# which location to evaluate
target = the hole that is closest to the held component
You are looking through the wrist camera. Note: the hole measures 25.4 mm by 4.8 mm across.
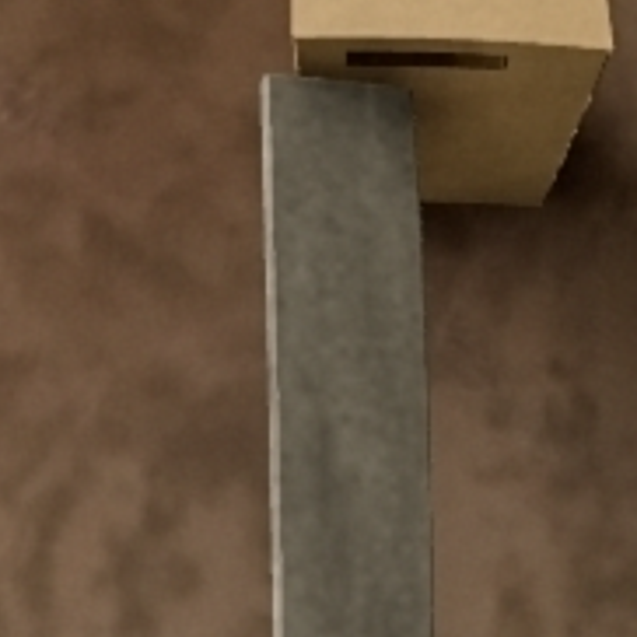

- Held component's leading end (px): (337, 84)
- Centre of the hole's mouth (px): (427, 59)
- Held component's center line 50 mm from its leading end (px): (349, 376)
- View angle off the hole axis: 58°
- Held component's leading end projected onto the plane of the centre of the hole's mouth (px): (337, 76)
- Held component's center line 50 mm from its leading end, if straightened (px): (340, 372)

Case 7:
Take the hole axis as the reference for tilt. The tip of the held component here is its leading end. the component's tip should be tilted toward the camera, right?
no

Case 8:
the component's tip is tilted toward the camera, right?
yes

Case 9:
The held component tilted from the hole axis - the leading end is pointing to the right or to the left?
Left

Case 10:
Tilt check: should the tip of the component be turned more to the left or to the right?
right

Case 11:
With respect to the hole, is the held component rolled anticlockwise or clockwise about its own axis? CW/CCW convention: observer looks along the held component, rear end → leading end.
Clockwise

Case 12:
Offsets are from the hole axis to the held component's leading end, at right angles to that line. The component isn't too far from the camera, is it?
Yes, it is.

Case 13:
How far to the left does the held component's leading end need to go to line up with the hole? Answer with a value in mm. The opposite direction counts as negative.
-14

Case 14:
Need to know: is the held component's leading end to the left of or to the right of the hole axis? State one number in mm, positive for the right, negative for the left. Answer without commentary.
-14
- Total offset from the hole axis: 15 mm
